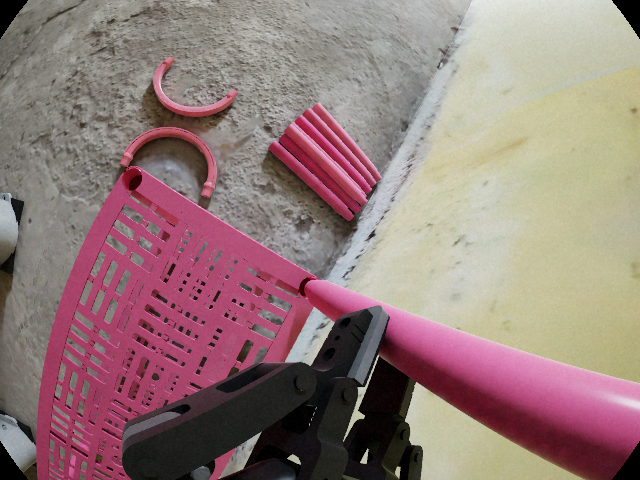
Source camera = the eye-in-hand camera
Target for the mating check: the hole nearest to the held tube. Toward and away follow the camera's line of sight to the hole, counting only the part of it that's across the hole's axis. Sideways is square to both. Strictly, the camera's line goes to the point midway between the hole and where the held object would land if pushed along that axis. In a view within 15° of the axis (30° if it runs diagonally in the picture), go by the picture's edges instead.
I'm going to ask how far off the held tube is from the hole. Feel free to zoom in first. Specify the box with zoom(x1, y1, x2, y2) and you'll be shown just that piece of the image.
zoom(270, 230, 370, 330)
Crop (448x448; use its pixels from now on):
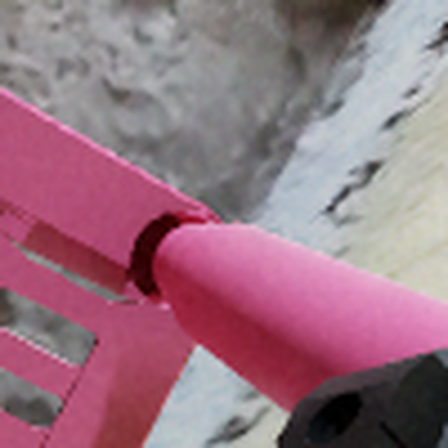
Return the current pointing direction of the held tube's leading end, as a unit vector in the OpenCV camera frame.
[-0.31, 0.01, 0.95]
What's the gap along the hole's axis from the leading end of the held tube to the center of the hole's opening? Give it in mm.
Unclear at this size: roughly 0 to 18 mm. A closer look would settle it.
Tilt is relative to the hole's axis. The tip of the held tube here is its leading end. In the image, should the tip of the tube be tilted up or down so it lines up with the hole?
down
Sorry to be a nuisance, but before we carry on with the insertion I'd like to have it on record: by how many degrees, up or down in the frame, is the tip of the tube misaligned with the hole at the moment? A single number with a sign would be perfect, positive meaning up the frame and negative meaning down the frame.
+4°
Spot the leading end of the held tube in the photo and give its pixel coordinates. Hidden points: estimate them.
(195, 265)
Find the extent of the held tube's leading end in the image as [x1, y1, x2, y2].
[153, 223, 236, 308]
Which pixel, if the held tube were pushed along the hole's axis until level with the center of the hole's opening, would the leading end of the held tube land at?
(180, 261)
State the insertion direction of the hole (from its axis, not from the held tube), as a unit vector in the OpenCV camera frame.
[-0.37, 0.06, 0.93]
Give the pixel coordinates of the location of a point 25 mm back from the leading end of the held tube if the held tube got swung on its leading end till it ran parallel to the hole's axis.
(241, 280)
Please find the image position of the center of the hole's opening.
(178, 260)
